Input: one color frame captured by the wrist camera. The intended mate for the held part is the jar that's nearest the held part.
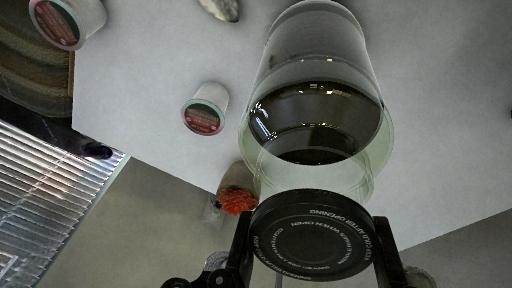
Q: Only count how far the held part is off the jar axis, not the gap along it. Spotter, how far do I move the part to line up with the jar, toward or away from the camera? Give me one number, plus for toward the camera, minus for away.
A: +25 mm

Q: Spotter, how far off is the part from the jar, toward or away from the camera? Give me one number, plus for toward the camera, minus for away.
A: -25 mm

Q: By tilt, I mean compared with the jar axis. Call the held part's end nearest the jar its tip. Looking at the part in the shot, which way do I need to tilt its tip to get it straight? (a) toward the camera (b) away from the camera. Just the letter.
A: a

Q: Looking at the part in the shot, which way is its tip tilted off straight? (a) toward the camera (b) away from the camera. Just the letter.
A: b

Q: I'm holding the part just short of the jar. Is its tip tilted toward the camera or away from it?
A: Away from the camera.
